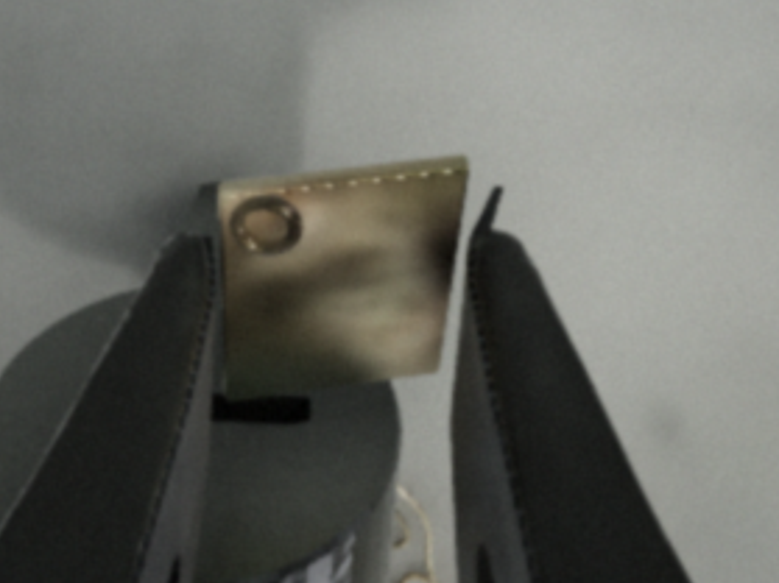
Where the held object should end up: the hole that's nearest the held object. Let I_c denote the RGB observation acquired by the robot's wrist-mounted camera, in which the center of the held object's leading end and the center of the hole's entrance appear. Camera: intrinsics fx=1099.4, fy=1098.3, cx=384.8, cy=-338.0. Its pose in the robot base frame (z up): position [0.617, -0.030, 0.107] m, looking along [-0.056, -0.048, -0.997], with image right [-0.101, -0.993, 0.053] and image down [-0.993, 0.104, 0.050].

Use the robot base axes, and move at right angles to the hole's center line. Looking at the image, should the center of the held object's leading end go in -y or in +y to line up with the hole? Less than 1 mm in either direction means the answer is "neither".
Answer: +y
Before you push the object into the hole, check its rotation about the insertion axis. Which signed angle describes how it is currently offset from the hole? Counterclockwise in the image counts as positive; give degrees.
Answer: +6.7°
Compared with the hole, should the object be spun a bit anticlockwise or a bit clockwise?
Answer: clockwise
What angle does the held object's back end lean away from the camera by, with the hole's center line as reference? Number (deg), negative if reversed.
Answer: -28.2
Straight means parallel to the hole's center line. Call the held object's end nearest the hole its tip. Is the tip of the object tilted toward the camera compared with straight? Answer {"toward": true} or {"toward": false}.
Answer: {"toward": false}
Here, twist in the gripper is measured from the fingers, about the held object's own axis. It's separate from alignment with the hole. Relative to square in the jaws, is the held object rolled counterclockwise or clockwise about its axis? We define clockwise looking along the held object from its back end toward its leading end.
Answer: Counterclockwise
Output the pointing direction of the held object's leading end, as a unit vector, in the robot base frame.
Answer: [-0.88, 0.07, -0.47]
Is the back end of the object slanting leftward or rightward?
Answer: It slants leftward.
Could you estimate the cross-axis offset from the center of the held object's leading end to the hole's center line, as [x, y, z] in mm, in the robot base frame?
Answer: [2.2, 12.3, -6.1]
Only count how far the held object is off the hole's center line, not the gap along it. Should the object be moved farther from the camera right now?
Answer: Yes
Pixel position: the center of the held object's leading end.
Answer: x=333, y=382
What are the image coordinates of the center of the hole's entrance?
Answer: x=194, y=406
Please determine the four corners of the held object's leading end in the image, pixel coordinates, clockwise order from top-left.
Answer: x=227, y=390, x=435, y=357, x=438, y=374, x=228, y=407
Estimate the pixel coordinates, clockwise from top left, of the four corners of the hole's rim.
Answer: x=80, y=389, x=311, y=396, x=310, y=424, x=72, y=416
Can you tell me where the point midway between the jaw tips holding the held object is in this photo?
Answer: x=340, y=283
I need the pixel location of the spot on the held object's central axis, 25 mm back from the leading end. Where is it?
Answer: x=329, y=213
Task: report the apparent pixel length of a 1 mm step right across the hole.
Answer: 10.8
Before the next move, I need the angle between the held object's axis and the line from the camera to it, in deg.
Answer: 25.8 degrees
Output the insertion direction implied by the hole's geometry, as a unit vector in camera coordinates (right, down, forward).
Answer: [-0.08, 1.00, 0.05]
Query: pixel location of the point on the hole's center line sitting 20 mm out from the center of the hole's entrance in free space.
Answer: x=209, y=198
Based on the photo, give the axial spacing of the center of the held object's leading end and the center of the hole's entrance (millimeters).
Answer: 7.3 mm
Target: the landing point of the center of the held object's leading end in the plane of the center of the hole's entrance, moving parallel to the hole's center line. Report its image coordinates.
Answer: x=327, y=461
